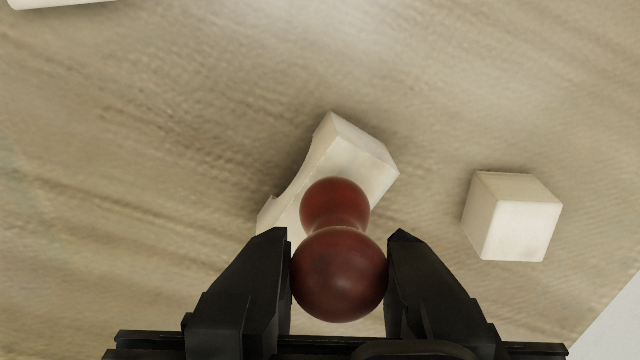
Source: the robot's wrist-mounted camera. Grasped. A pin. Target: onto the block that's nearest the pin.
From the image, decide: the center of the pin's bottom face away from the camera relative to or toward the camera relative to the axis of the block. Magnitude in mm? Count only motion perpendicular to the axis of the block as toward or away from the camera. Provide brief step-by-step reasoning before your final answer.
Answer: Leading end at (334, 203), block at (325, 215)
Gap along the axis ≈ 7.5 mm
Pushed straight on, it lands at (332, 194)
Its miss has a component of 19.5 px toward the camera
Scale that way ≈ 2.24 px/mm
Offset = 19.5 / 2.24 = 8.7 mm
So: Toward, 8.7 mm
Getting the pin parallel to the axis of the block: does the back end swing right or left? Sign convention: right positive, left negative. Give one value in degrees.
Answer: +4
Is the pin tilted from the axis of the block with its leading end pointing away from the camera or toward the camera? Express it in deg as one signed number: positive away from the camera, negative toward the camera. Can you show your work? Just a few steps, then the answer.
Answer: If it were straight, the pin would be seen about 30° from end-on
It's seen about 25° from end-on
Its back end leans 30 - 25 = 5° toward the camera, so its leading end points away from the camera
So: +5
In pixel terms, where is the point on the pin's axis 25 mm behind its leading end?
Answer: (336, 236)
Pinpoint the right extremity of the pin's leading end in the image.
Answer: (365, 198)
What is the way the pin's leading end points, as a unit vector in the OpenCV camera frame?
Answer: [0.00, -0.37, 0.93]
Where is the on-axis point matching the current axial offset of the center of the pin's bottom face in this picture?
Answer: (327, 225)
